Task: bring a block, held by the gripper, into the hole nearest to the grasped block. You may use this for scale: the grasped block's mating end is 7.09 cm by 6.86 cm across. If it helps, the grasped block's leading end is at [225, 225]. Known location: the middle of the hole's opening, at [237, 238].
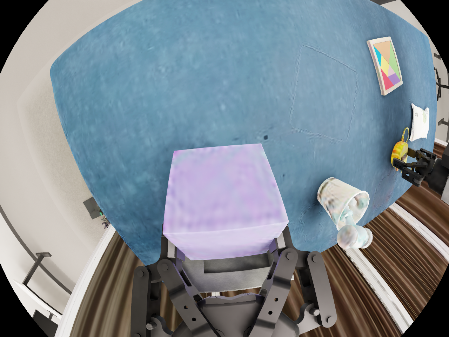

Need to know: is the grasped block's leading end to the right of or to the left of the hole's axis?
Left
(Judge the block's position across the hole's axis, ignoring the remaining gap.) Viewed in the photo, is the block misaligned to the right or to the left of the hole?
Left
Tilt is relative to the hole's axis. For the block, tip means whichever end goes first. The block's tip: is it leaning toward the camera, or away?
away
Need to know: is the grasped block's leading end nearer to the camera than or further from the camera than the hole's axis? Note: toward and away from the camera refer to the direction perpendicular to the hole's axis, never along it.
Further
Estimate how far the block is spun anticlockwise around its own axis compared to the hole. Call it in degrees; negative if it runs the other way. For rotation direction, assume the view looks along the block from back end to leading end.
0
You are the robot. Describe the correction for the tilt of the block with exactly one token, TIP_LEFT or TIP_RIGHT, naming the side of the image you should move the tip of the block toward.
TIP_LEFT
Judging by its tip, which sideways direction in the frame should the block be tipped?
Left
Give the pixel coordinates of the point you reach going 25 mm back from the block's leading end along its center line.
[224, 214]
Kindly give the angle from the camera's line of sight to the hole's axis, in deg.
21
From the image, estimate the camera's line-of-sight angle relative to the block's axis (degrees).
23
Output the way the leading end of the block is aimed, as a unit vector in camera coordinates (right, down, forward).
[0.05, 0.67, 0.74]
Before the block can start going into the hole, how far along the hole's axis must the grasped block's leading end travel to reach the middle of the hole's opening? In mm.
Hard to tell from this far: roughly 0 to 16 mm. A closer look would help.
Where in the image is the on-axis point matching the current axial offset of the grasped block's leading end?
[239, 234]
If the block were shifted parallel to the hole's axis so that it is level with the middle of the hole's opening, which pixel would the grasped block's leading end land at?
[224, 229]
